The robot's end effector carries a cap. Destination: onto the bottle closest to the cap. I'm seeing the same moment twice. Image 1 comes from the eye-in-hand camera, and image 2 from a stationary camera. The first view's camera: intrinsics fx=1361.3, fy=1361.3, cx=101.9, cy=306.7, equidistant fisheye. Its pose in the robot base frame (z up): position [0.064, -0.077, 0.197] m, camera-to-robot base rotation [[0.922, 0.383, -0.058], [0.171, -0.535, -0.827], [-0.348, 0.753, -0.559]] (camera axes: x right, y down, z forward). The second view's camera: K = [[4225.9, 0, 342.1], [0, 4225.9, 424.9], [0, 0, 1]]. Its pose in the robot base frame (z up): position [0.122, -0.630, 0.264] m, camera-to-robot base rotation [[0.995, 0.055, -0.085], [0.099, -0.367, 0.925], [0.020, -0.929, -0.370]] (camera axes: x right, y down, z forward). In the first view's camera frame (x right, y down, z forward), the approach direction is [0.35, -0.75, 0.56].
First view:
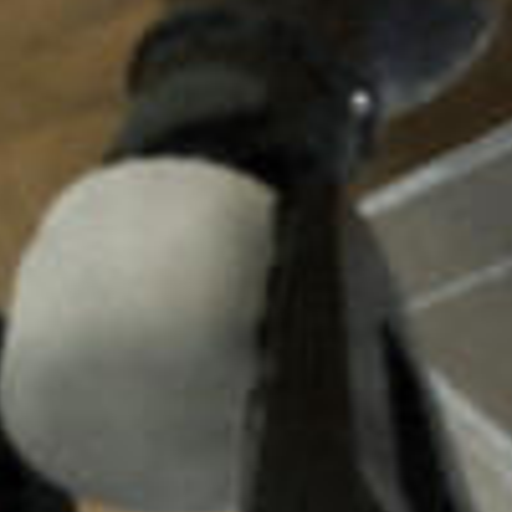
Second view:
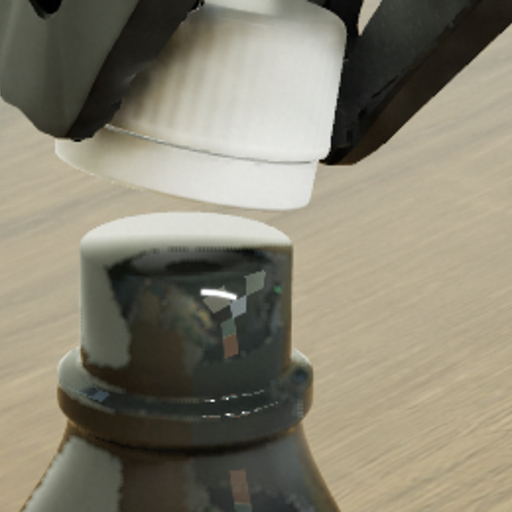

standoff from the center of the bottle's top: 8.2 mm
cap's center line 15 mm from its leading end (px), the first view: (161, 378)
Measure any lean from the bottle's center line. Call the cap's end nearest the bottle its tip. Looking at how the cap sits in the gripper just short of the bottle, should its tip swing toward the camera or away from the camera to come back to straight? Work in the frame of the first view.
Its tip should swing 10° toward the camera.
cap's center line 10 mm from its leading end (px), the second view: (199, 91)
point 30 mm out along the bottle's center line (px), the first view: (109, 440)
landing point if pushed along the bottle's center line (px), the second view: (180, 248)
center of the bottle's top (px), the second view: (186, 246)
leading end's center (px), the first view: (178, 267)
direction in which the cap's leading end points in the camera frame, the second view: [-0.21, 0.95, 0.21]
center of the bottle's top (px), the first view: (209, 206)
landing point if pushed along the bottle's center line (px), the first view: (203, 209)
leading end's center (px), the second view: (181, 178)
